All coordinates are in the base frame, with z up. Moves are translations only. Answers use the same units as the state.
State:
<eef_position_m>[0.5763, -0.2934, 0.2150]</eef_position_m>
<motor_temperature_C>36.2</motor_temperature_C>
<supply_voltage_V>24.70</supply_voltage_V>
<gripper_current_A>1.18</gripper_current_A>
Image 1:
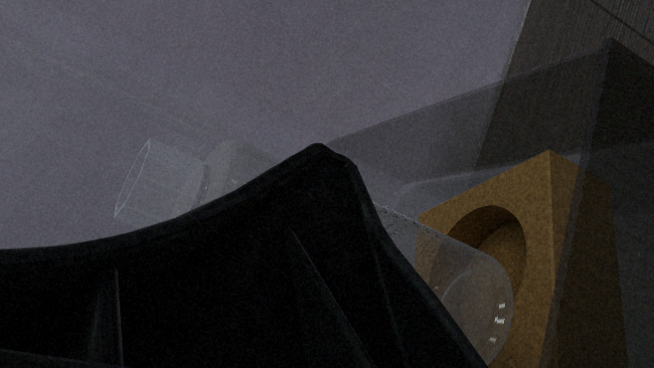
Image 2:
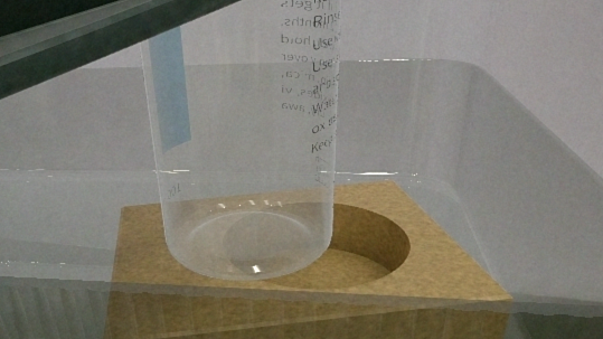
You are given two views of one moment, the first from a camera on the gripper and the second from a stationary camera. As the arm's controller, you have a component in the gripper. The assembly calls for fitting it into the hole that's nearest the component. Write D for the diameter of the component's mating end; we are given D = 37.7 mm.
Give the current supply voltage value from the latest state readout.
24.70 V
